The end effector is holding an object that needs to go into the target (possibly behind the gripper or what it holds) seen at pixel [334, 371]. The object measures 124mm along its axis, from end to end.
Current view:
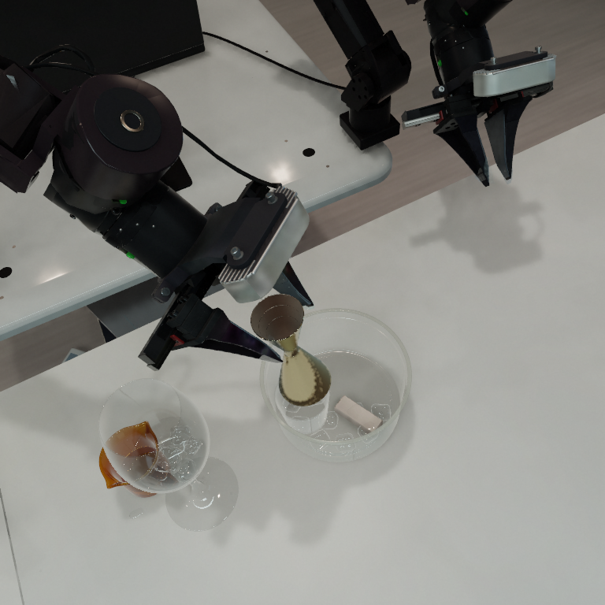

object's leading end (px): [304, 381]
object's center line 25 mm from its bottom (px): [300, 370]
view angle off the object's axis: 27°
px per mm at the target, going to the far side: 0.9
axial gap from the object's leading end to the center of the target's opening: 10.8 mm
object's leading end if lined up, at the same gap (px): [334, 366]
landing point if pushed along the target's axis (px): [305, 386]

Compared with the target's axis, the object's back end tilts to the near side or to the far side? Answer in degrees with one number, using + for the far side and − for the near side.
-1

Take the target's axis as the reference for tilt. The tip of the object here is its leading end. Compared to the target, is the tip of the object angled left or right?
Right.

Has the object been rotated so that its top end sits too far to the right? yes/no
no

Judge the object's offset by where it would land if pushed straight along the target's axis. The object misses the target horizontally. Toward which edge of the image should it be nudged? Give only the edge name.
right

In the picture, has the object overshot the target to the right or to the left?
It has overshot to the left.

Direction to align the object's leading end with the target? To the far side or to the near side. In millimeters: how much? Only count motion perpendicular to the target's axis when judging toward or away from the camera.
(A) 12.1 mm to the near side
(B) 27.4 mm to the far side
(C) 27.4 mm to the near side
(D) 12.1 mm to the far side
D

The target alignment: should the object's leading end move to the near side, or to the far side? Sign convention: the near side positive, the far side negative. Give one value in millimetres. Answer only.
-12.1
